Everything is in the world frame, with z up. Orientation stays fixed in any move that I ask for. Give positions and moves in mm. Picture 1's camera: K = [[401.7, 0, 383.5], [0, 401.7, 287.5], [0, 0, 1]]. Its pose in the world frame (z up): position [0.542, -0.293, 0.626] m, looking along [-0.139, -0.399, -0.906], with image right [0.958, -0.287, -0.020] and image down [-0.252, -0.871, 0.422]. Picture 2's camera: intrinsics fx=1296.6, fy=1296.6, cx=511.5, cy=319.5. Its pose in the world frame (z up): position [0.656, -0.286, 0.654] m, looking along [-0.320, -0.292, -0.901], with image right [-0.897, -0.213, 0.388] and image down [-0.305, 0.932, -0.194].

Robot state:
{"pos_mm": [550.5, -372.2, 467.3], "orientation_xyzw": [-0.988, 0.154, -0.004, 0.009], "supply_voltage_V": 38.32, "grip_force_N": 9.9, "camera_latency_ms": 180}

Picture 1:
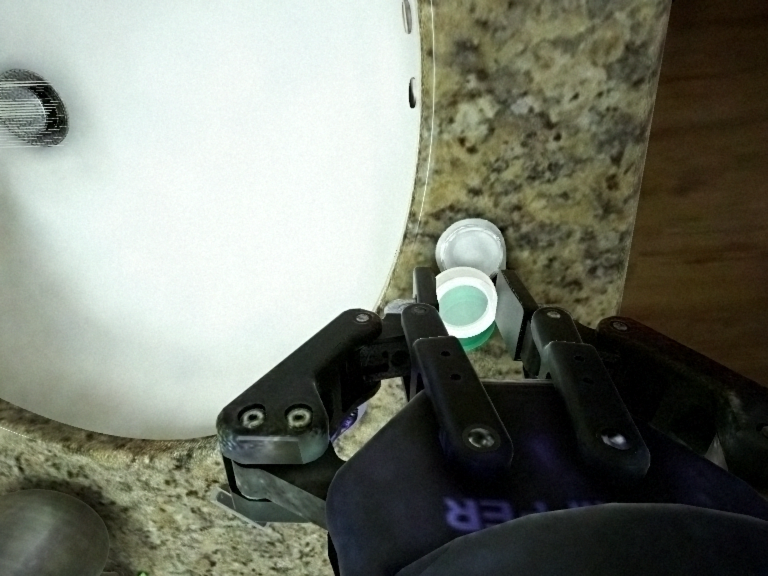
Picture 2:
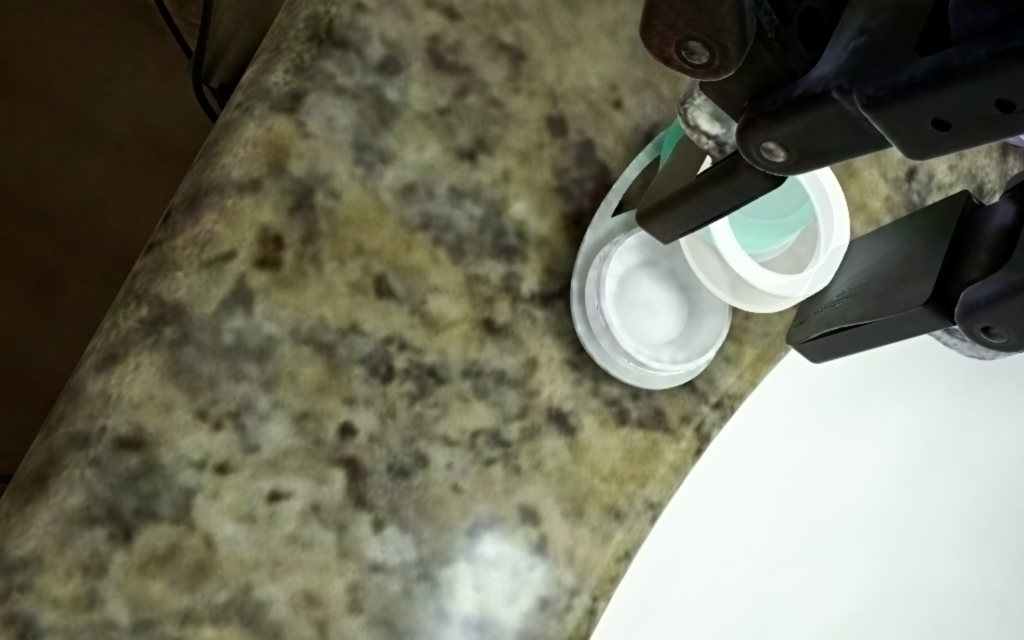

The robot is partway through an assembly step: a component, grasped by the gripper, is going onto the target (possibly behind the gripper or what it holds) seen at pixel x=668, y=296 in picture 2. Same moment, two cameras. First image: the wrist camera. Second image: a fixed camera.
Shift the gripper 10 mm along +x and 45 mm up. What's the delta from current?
[10.0, 0.0, 45.0]
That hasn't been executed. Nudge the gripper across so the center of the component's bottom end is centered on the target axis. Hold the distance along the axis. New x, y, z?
[560.5, -357.1, 467.3]
